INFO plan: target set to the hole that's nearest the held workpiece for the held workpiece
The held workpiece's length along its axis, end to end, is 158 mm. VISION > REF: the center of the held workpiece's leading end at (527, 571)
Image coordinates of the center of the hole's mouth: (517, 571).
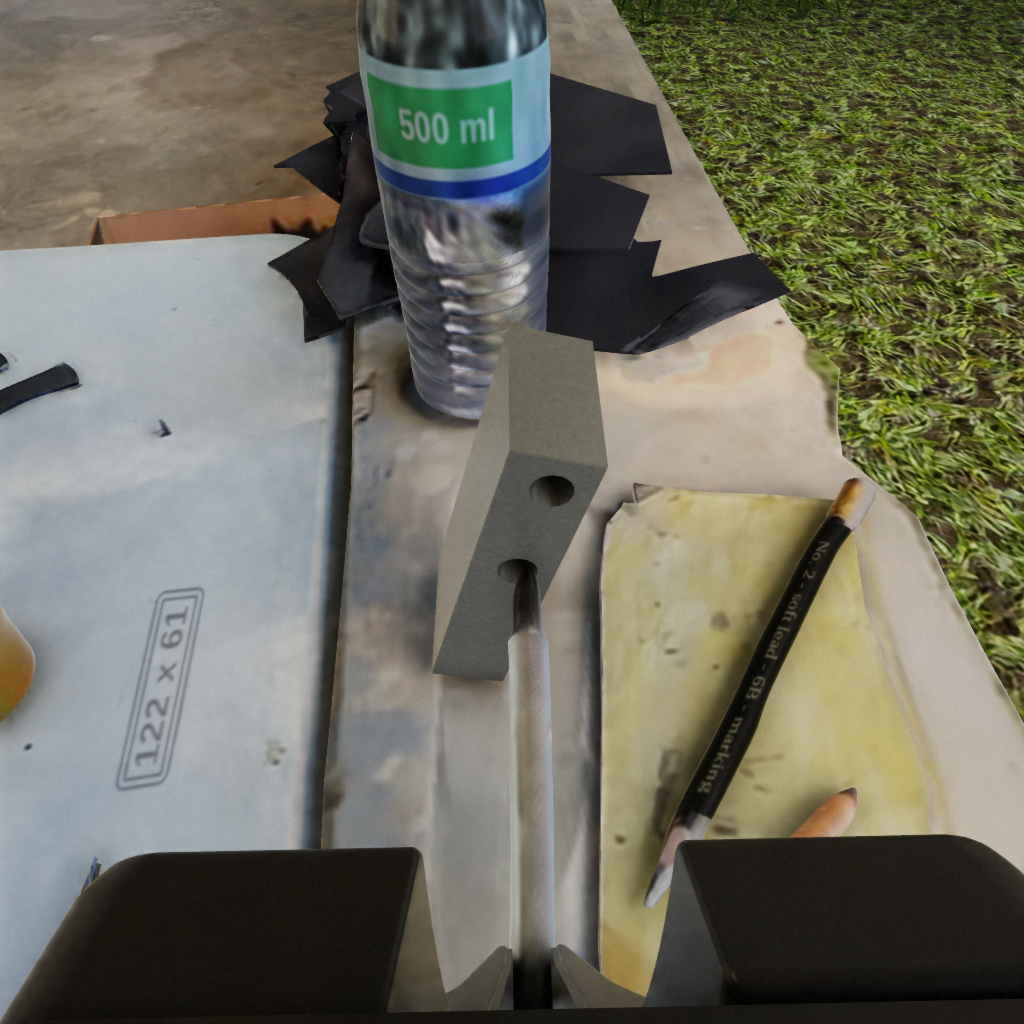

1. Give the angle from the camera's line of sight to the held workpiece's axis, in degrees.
50°
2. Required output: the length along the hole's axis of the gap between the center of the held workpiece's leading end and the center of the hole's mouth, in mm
2 mm
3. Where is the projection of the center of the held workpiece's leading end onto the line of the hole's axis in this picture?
(517, 576)
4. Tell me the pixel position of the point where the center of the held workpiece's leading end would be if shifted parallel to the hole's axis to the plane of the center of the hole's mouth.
(527, 566)
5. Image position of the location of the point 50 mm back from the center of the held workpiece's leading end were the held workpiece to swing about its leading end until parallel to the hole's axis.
(532, 749)
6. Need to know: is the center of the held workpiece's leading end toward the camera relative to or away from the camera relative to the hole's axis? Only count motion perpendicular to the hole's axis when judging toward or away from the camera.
Toward
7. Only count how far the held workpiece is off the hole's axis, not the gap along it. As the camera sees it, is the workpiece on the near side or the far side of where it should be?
the near side
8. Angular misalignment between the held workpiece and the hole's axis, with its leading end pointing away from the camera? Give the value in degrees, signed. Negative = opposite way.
4
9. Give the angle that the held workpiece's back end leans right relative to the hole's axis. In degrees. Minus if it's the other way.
-1
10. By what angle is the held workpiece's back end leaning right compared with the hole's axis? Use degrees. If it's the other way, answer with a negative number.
-1
